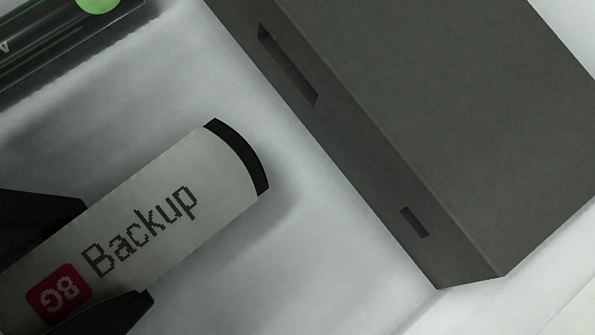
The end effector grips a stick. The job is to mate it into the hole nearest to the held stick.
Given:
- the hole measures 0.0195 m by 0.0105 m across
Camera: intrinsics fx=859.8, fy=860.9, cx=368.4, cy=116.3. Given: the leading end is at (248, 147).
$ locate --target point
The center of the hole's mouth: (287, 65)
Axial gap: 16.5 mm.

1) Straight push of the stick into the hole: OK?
Not yet. Roll the stick 10 degrees anticlockwise, as seen from its tail end. Shift the stick 9 mm toward the top of the picture and 2 mm toward the viewer. Then slide it straight in.

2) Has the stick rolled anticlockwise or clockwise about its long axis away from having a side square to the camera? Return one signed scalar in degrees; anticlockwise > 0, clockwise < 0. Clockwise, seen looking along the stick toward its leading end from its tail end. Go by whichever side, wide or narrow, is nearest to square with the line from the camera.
-1

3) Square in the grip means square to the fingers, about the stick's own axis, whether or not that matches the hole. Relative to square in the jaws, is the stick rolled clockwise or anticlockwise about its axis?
clockwise

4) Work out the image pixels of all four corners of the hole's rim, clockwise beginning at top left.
(259, 21), (318, 94), (313, 107), (257, 38)

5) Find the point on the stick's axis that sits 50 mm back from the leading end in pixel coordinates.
(40, 307)

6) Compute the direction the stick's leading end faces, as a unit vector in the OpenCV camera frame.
[0.75, -0.60, 0.29]

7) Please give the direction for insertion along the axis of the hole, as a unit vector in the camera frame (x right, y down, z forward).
[0.76, -0.59, 0.28]

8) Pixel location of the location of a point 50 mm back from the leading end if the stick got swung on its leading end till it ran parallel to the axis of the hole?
(39, 305)

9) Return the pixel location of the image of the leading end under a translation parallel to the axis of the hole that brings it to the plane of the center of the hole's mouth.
(310, 101)

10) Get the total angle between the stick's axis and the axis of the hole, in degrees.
1 degree
